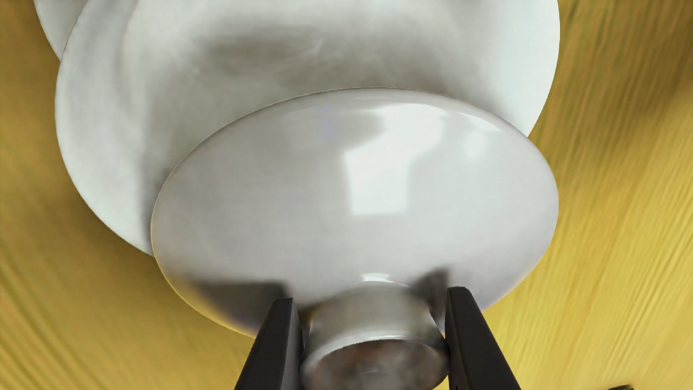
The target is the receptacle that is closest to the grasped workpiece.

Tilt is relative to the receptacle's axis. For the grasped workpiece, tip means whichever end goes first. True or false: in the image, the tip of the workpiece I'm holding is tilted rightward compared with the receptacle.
True
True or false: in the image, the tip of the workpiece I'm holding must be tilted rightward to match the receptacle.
False
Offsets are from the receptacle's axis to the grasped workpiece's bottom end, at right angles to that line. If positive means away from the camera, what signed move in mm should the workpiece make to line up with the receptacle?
-19.7 mm
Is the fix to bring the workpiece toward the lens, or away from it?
Toward the lens, 19.7 mm.
